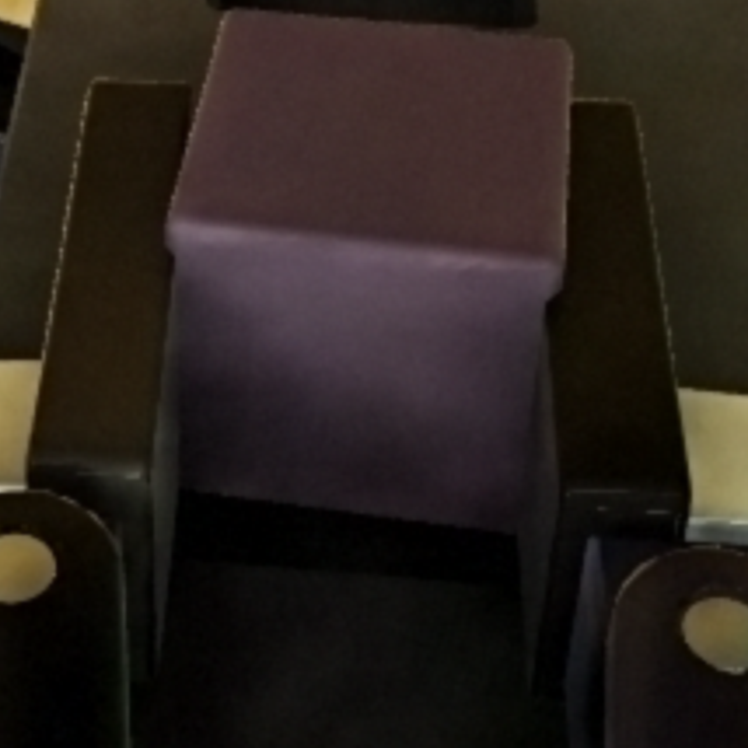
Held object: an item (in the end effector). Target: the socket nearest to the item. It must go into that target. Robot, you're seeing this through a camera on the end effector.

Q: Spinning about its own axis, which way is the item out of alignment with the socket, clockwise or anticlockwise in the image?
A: It's out clockwise.
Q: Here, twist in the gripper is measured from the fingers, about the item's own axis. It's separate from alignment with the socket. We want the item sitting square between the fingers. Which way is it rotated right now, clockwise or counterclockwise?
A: Right now it's rotated clockwise, by 6°.
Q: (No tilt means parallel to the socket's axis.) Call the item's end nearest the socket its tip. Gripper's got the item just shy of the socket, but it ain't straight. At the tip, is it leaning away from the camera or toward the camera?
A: Toward
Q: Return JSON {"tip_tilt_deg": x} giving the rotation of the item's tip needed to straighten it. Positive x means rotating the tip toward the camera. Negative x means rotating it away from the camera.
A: {"tip_tilt_deg": -7}
